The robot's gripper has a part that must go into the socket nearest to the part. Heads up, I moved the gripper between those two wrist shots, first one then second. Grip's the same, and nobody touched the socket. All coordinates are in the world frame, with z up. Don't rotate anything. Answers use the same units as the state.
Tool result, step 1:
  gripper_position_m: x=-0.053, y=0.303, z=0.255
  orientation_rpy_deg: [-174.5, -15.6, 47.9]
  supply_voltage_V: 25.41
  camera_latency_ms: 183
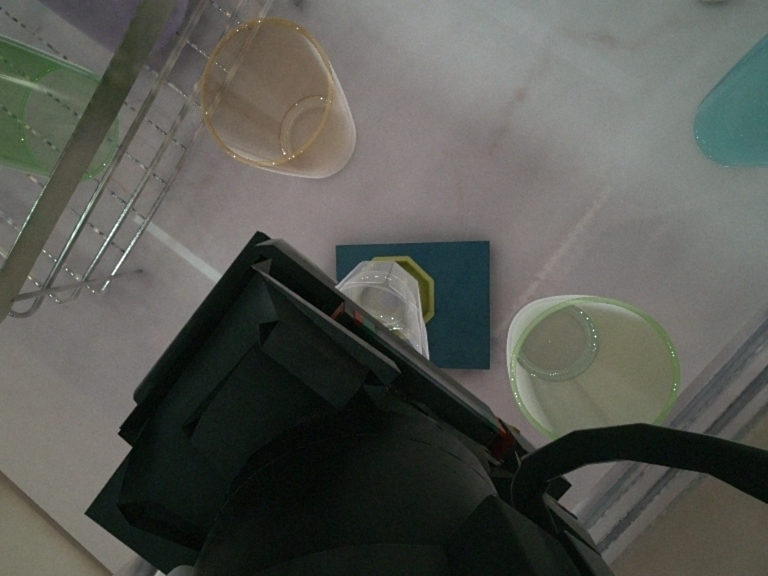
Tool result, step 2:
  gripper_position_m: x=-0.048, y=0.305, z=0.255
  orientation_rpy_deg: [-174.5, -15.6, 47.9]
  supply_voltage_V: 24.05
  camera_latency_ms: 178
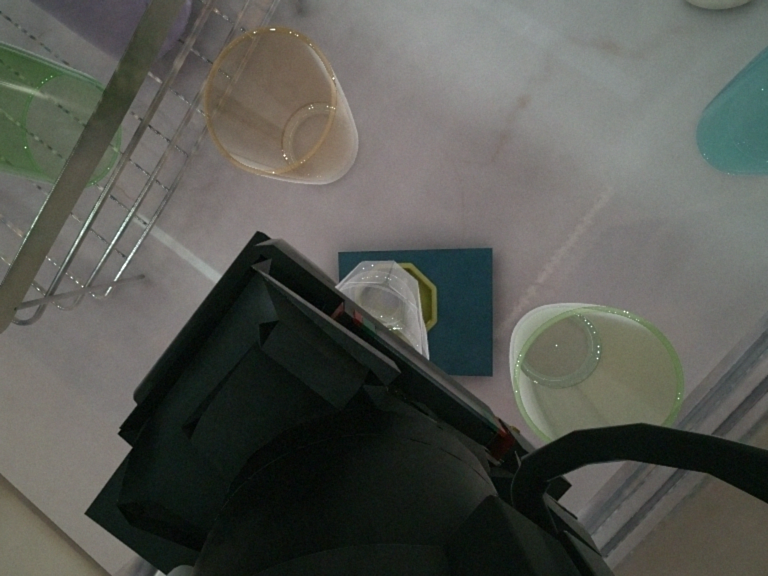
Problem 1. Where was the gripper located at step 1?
x=-0.053, y=0.303, z=0.255

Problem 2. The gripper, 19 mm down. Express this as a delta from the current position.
x=0.000, y=0.000, z=-0.019

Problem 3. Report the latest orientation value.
[-174.5, -15.6, 47.9]
